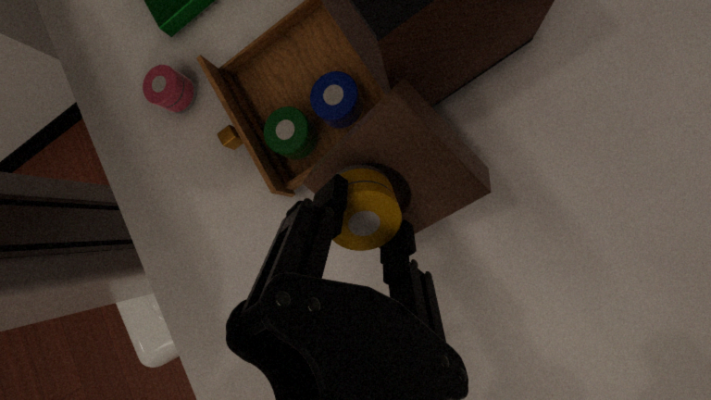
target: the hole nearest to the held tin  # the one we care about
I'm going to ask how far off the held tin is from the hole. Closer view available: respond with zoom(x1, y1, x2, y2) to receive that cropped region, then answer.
zoom(280, 120, 430, 270)
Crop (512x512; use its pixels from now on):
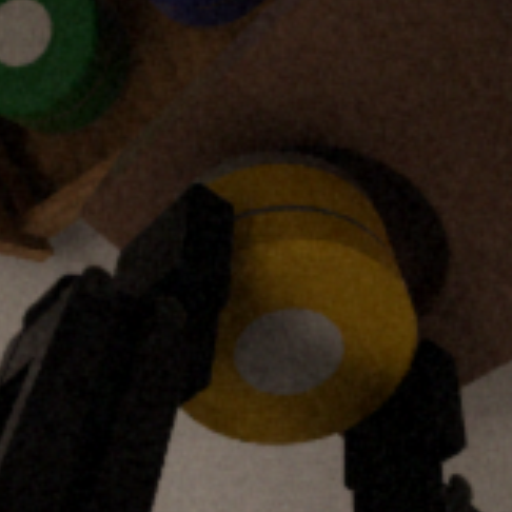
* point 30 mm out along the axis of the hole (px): (284, 362)
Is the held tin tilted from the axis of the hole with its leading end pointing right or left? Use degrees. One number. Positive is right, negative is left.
-18.7
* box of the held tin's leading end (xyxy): [156, 151, 381, 340]
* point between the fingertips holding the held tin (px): (294, 313)
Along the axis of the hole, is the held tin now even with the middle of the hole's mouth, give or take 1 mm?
no
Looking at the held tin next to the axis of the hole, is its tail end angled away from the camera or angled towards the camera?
towards
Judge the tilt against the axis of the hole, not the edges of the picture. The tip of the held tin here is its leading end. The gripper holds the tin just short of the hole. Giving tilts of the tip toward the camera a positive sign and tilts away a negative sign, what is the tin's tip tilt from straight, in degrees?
-10.5°
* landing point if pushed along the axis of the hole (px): (289, 206)
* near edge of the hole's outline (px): (366, 155)
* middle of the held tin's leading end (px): (269, 251)
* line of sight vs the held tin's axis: 33.8°
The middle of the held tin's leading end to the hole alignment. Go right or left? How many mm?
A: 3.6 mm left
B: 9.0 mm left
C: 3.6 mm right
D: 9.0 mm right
D
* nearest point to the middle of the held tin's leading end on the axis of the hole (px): (309, 296)
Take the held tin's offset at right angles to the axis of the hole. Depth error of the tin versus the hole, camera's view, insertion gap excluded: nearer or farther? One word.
nearer
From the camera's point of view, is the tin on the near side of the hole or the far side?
The near side.
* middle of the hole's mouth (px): (326, 250)
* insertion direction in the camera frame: [0.27, -0.61, 0.75]
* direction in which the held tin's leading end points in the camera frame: [-0.10, -0.56, 0.82]
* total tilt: 21.4°
